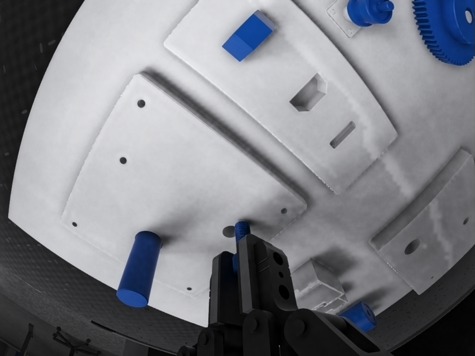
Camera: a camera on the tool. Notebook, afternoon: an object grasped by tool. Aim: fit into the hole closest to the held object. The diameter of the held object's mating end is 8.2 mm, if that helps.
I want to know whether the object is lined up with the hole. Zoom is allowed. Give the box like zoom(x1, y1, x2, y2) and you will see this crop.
zoom(210, 190, 310, 290)
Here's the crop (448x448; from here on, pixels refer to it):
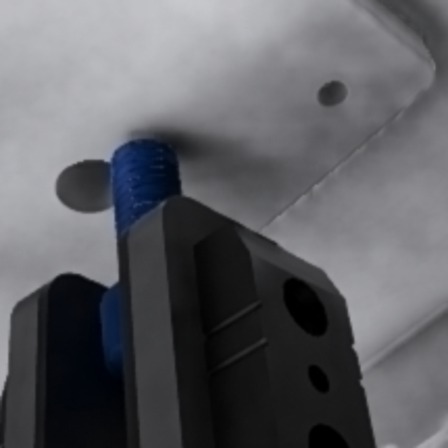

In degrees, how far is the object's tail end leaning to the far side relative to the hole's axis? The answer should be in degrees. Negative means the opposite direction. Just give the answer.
11

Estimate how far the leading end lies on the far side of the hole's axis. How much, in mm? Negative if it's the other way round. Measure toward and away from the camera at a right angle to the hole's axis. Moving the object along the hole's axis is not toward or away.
-5.3

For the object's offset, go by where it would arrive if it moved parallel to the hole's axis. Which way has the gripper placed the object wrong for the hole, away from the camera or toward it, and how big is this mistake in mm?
Toward the camera, 5.3 mm.
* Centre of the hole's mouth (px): (91, 187)
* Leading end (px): (143, 158)
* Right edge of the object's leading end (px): (177, 154)
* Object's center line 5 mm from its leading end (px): (147, 190)
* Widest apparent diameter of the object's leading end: 68 px
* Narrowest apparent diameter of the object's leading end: 42 px
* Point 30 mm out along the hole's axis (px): (104, 371)
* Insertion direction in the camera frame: [-0.07, -0.48, 0.88]
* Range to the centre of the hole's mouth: 13.7 cm
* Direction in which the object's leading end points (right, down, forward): [-0.07, -0.64, 0.77]
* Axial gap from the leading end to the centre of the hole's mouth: 1.5 mm
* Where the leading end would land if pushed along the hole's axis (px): (142, 150)
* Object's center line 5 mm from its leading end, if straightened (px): (147, 184)
